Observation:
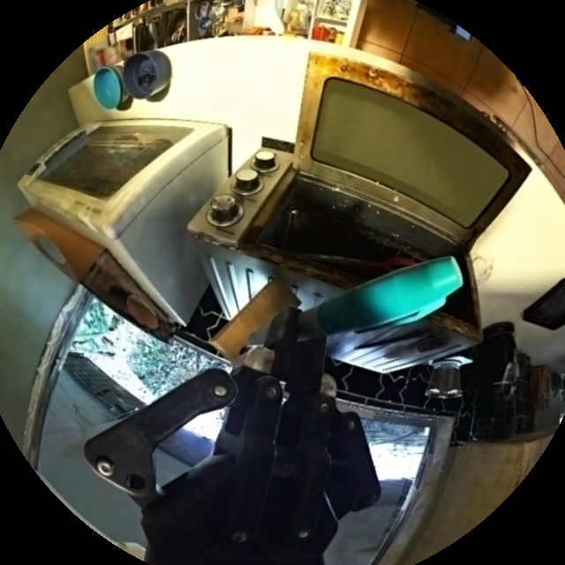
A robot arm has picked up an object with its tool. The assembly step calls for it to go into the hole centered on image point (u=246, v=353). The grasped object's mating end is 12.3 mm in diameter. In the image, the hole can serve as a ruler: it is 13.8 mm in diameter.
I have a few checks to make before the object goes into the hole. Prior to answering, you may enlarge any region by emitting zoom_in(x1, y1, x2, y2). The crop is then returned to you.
zoom_in(190, 310, 290, 410)
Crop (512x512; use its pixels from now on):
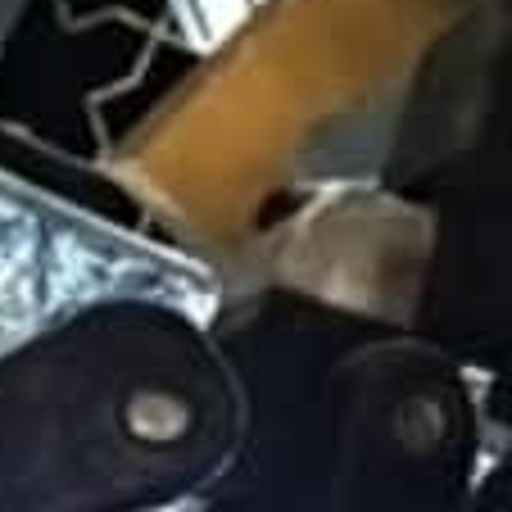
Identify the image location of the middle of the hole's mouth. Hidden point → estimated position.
(289, 222)
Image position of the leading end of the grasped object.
(311, 160)
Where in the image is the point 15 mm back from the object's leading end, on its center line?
(346, 151)
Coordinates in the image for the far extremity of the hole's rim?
(323, 221)
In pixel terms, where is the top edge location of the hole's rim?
(289, 185)
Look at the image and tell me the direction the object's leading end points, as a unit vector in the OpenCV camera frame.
[-0.48, 0.33, 0.81]
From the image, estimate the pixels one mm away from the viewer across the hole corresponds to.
5.0
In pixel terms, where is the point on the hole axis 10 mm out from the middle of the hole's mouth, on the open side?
(309, 223)
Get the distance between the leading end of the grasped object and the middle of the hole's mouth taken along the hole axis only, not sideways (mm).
33.3 mm
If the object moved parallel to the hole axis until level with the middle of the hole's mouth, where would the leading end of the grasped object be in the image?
(245, 165)
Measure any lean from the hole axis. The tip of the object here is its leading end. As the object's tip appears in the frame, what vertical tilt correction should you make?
Tip tilted up
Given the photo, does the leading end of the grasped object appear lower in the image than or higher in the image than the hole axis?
higher
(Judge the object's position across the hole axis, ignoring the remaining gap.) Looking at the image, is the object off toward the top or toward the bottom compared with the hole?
It's off toward the top of the image.
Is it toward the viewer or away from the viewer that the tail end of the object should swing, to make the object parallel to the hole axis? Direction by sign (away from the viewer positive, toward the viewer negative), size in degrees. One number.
1.7
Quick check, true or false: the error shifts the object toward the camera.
True
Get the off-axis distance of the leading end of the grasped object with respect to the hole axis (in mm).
13.8 mm
